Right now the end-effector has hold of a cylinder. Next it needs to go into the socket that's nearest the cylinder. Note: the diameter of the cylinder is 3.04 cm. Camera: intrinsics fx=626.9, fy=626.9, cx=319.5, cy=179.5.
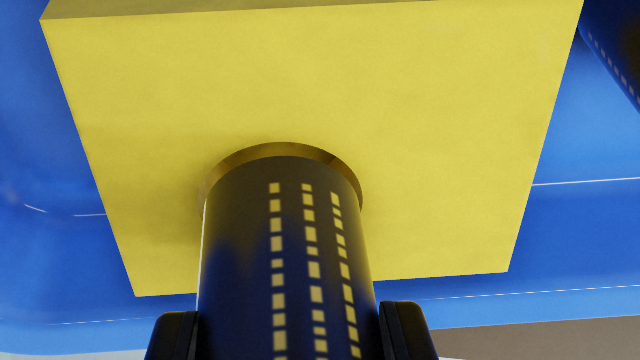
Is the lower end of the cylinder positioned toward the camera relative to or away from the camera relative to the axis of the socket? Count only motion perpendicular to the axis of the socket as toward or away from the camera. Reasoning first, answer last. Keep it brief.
Leading end at (281, 211), socket at (281, 206)
Gap along the axis ≈ 4.6 mm
Pushed straight in, it lands at (281, 195)
Its miss has a component of 11.2 px toward the camera
Scale that way ≈ 3.52 px/mm
Offset = 11.2 / 3.52 = 3.2 mm
Answer: Toward

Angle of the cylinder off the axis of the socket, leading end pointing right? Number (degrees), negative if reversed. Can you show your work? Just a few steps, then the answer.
Leading end at (281, 211)
30 mm back along its center line: (288, 342)
If it were straight, that would be at (286, 341)
The difference has a component of 1.5 px right
At about 6.16 px/mm, that's 1.5 / 6.16 = 0.2 mm
Its rear end leans asin(0.2 / 30) = 0° that way
Answer: 0

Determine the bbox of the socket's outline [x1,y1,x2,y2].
[198, 141, 362, 260]

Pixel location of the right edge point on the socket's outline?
(362, 203)

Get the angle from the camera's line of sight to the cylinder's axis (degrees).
45 degrees

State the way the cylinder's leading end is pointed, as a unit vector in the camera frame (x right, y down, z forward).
[-0.08, -0.67, 0.73]
